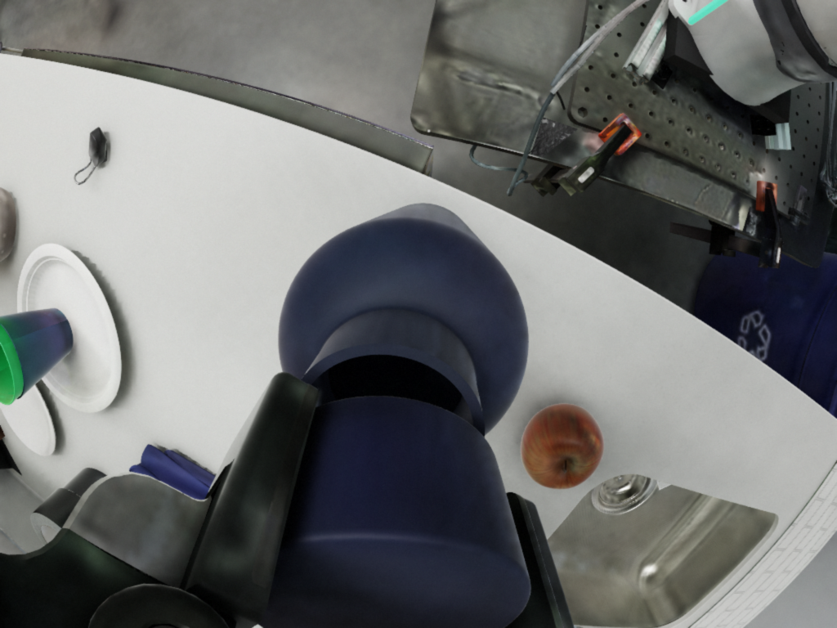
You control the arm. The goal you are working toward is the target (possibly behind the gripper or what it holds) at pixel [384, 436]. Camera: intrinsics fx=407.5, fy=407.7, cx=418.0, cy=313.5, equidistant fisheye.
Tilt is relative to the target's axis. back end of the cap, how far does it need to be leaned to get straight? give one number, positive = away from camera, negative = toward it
-5.7°
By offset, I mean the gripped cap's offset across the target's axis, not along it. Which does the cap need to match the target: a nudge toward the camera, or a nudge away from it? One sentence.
It needs a nudge toward the camera.
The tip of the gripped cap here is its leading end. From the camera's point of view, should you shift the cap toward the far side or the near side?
The near side
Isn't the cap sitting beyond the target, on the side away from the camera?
Yes
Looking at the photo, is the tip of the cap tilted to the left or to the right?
To the left.
